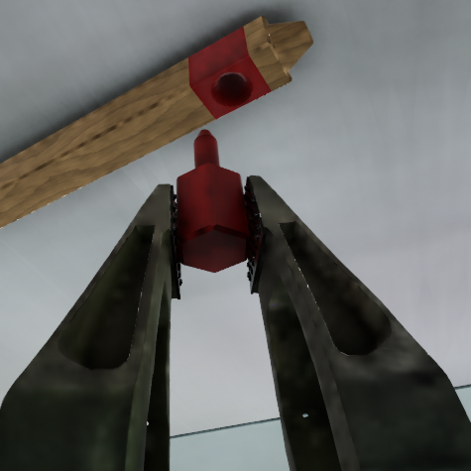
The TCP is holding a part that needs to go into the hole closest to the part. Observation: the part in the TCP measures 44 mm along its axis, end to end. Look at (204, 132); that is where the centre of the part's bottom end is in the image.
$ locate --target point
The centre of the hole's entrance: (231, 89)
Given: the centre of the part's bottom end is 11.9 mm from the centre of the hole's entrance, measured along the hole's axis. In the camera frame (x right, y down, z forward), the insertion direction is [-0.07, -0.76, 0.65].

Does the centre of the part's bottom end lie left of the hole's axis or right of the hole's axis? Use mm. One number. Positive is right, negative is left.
-9.3

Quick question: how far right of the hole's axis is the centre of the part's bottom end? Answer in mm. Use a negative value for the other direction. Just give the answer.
-9.3

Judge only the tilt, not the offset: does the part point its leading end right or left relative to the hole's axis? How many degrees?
0 degrees

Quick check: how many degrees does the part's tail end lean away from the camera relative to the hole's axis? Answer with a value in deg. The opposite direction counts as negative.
-1

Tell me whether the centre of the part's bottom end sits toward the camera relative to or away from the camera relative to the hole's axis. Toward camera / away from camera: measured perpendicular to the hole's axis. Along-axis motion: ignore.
Away

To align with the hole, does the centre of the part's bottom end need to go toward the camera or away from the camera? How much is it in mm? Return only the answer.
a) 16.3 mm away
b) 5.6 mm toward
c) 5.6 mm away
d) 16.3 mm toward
b
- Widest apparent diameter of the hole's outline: 38 px
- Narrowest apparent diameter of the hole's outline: 31 px
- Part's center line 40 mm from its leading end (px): (213, 239)
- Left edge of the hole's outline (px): (212, 91)
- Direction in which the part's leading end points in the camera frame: [-0.07, -0.75, 0.66]
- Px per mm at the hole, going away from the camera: 2.7
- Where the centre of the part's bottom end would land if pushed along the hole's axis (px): (202, 107)
